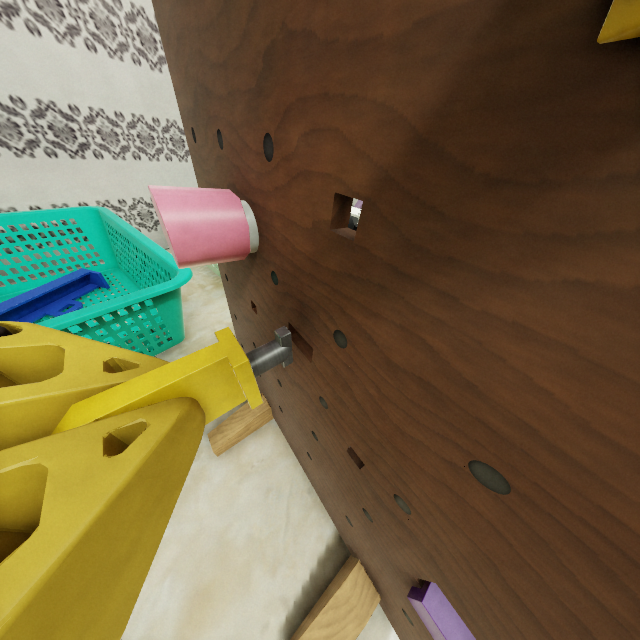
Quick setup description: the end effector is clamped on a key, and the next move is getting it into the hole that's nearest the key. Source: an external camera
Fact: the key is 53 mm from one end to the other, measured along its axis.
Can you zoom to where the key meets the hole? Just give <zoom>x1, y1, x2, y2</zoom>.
<zoom>110, 220, 380, 490</zoom>
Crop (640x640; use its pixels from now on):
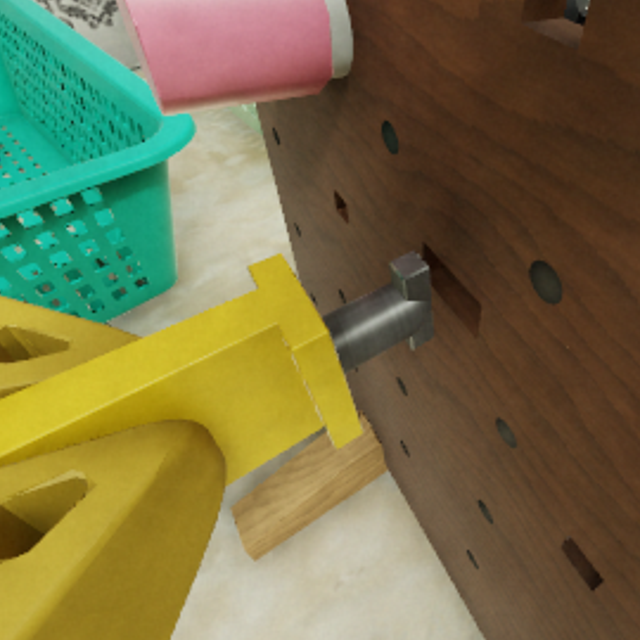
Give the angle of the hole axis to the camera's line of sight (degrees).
67
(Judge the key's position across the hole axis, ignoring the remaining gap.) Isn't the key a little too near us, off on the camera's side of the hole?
Yes
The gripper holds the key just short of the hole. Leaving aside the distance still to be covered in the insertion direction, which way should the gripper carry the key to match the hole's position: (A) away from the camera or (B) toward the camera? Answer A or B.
A
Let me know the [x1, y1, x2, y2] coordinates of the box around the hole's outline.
[423, 241, 482, 339]
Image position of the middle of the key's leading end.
[425, 296]
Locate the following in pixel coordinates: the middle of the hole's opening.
[450, 289]
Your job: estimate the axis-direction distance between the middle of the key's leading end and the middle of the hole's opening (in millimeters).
9
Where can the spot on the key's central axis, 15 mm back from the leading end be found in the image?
[324, 349]
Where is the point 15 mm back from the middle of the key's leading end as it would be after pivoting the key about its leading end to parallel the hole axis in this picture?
[322, 344]
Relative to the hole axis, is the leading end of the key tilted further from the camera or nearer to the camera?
nearer
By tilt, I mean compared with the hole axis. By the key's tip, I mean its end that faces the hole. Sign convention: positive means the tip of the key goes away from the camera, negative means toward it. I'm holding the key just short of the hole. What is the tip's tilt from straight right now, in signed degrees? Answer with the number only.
-3
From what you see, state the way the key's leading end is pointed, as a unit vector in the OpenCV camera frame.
[0.79, -0.39, 0.48]
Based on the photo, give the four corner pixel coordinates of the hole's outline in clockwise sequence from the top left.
[423, 241], [482, 306], [478, 339], [423, 275]
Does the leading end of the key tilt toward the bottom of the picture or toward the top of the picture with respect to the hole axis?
up
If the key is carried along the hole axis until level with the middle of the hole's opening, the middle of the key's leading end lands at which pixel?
[477, 271]
